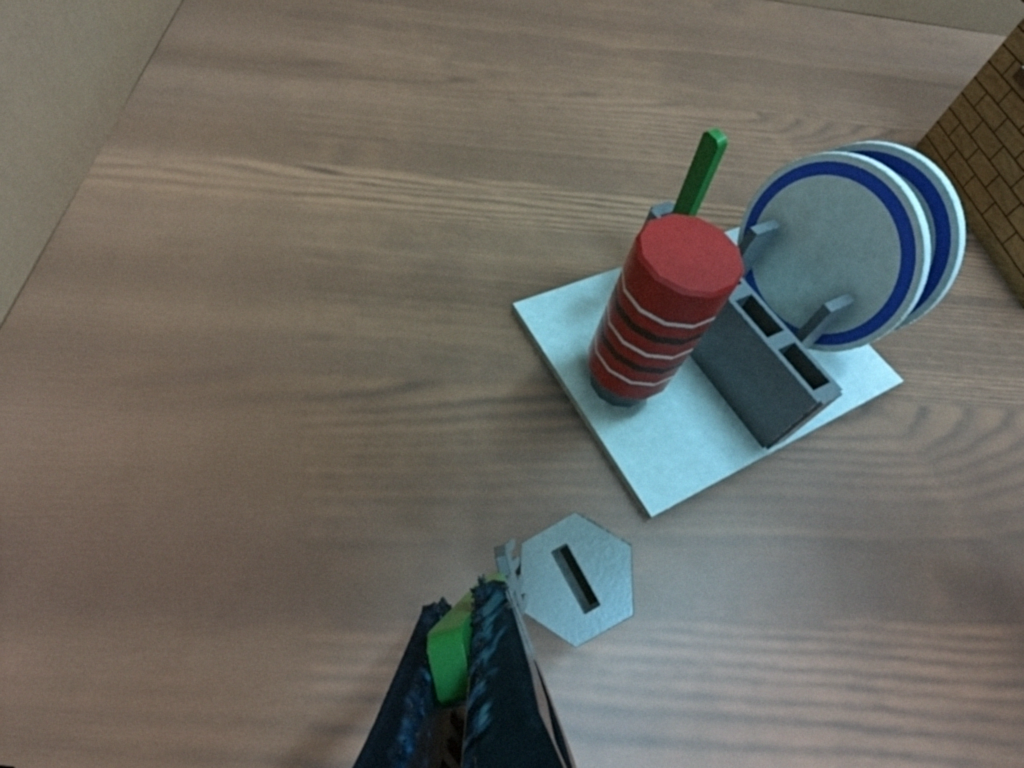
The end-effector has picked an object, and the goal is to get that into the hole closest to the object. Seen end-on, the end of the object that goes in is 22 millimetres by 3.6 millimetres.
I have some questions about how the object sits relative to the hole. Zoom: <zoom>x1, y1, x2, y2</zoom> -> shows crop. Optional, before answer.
<zoom>420, 470, 630, 680</zoom>
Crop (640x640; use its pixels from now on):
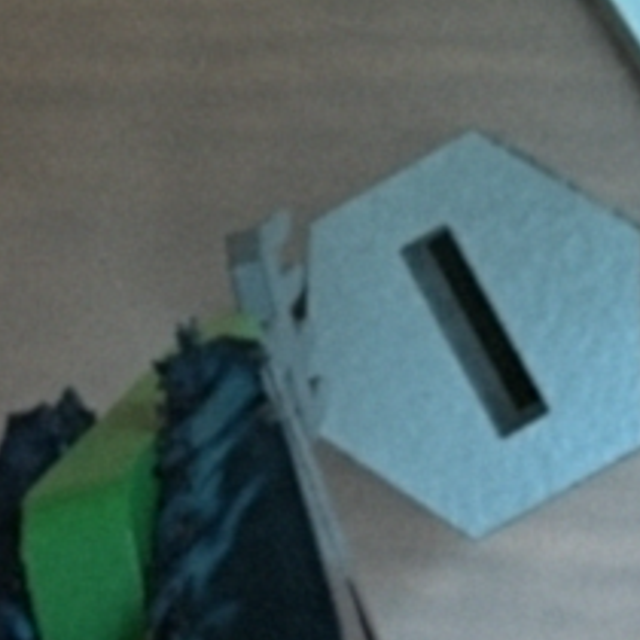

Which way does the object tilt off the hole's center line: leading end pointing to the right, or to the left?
left

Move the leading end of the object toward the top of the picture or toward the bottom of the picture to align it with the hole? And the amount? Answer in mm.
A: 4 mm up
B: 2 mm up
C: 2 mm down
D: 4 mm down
D

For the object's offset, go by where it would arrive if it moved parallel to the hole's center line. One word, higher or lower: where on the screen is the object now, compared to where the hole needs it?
higher

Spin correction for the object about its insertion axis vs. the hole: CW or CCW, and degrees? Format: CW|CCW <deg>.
CCW 15

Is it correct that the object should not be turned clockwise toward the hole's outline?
Yes

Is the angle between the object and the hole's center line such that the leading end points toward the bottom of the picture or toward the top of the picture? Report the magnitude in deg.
up, 4°

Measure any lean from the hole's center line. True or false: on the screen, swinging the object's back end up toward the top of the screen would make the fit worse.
False
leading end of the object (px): (295, 300)
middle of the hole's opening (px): (473, 329)
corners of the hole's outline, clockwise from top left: (397, 249), (446, 221), (552, 412), (501, 441)
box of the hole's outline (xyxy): [397, 221, 552, 441]
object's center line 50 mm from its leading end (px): (243, 380)
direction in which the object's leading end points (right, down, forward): [0.10, 0.18, 0.98]
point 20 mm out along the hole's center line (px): (455, 343)
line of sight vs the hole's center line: 7°
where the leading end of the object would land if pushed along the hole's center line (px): (327, 289)
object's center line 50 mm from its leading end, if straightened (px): (184, 336)
